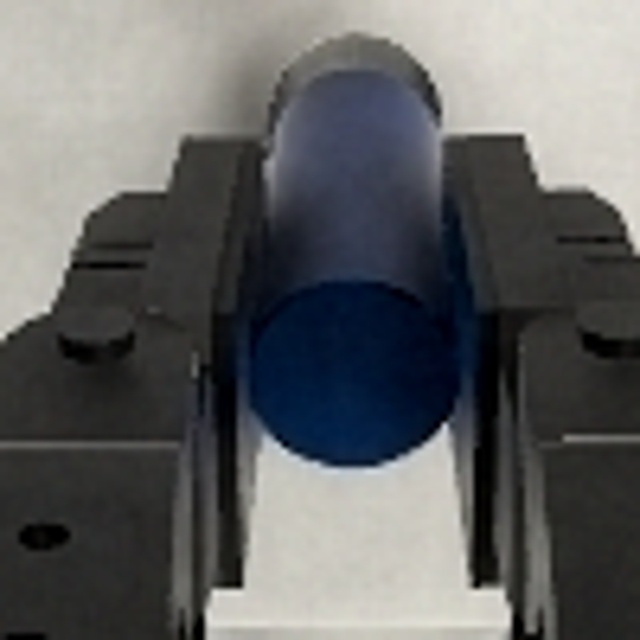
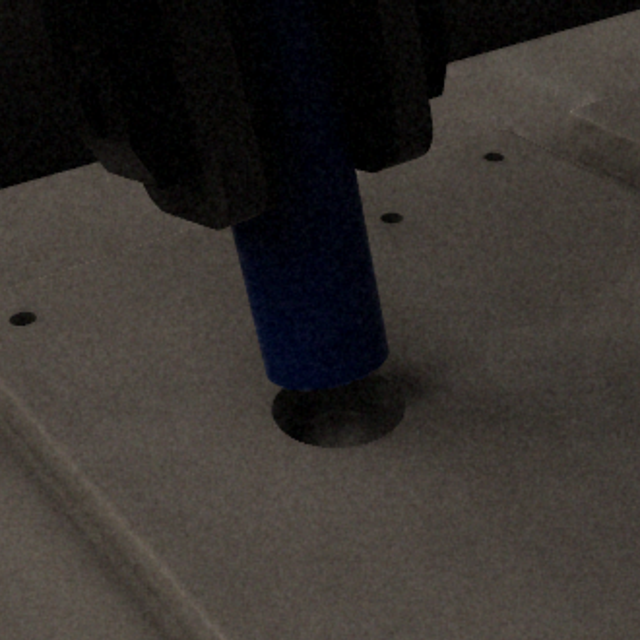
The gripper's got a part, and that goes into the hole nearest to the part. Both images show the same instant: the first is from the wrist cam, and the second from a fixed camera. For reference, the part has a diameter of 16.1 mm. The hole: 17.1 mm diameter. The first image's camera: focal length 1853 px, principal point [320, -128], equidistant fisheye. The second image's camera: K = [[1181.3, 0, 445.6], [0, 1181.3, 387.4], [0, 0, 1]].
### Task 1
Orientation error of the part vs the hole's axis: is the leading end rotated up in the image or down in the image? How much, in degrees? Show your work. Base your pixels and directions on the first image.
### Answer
Leading end at [356, 144]
30 mm back along its center line: [354, 271]
If it were straight, that would be at [347, 187]
The difference has a component of 85.8 px down in the image
At about 11.86 px/mm, that's 85.8 / 11.86 = 7.2 mm
Its rear end leans asin(7.2 / 30) = 14° that way, so its leading end points up in the image
Answer: 14° up
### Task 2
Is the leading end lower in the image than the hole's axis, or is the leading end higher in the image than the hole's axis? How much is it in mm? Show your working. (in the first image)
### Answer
Leading end at [356, 144], hole at [355, 119]
Gap along the axis ≈ 5.7 mm
Pushed straight in, it lands at [357, 137]
Its miss has a component of 17.8 px down in the image
Scale that way ≈ 9.77 px/mm
Offset = 17.8 / 9.77 = 1.8 mm
Answer: 1.8 mm lower
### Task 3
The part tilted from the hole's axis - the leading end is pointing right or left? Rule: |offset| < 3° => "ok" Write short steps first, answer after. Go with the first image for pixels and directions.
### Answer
Leading end at [356, 144]
30 mm back along its center line: [354, 271]
If it were straight, that would be at [347, 187]
The difference has a component of 6.8 px right
At about 12.09 px/mm, that's 6.8 / 12.09 = 0.6 mm
Its rear end leans asin(0.6 / 30) = 1° that way, so its leading end points left
Answer: ok
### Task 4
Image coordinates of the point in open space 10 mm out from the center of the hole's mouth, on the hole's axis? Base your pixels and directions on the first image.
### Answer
[353, 130]
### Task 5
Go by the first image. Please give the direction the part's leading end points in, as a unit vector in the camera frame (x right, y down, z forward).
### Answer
[0.02, -0.21, 0.98]
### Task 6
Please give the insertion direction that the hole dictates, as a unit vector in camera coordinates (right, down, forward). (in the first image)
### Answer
[0.04, 0.03, 1.00]
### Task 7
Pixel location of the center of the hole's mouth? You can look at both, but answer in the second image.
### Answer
[339, 405]
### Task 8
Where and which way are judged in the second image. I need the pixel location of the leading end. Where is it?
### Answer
[328, 364]
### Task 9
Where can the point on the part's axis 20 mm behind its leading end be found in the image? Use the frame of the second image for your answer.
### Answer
[297, 216]
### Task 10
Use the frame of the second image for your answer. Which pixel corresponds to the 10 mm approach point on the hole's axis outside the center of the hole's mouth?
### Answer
[336, 342]
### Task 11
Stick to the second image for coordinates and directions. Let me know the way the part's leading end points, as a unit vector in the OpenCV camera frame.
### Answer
[0.15, 0.89, 0.43]
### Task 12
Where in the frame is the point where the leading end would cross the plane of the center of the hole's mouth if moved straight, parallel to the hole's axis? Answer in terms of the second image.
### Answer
[330, 399]
